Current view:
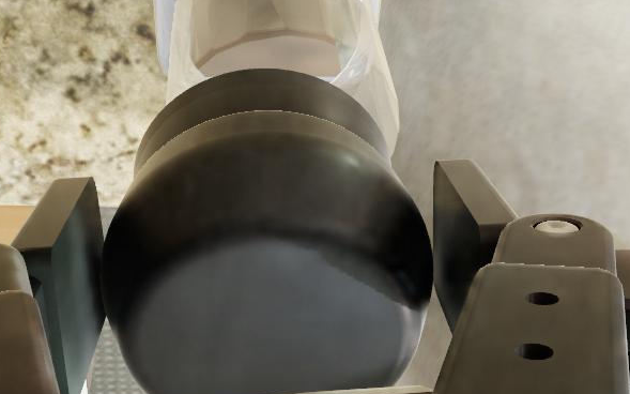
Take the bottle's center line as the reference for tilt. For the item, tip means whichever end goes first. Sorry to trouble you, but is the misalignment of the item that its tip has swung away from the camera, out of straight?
Yes
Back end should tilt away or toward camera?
away
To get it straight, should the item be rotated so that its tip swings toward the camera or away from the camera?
Toward the camera
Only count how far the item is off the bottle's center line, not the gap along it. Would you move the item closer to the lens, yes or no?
Yes
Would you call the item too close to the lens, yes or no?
No
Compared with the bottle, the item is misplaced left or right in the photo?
Left
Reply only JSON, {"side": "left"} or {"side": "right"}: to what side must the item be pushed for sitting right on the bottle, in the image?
{"side": "right"}
